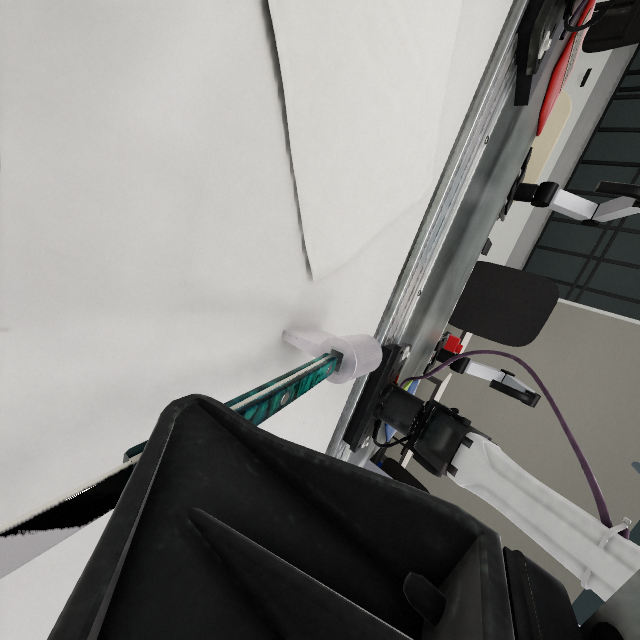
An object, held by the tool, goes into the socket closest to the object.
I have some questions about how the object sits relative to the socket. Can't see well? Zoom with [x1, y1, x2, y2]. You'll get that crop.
[260, 320, 360, 420]
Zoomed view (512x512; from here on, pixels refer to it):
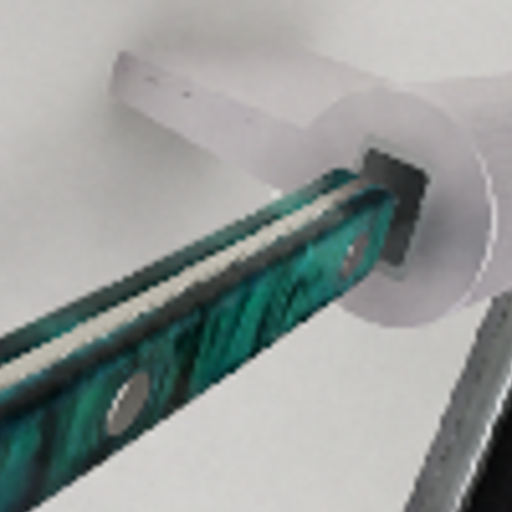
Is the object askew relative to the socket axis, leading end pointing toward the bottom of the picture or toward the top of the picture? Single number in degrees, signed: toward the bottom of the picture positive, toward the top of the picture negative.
-7
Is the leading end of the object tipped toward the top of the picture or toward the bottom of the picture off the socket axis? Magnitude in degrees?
up, 7°
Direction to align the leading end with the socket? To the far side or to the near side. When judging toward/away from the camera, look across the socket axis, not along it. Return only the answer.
near side
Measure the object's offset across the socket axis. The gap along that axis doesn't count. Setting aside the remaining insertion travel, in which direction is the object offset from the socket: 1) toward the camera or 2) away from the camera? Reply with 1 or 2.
2
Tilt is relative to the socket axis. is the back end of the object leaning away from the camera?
no
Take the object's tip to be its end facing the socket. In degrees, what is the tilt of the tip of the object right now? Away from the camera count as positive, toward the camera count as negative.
+5°
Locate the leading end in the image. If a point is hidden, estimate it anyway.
(364, 214)
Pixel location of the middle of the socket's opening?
(384, 207)
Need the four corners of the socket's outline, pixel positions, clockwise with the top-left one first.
(367, 144), (431, 174), (401, 270), (339, 238)
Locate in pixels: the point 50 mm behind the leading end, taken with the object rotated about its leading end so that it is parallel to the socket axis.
(84, 285)
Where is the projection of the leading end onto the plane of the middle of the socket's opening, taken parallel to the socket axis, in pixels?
(375, 212)
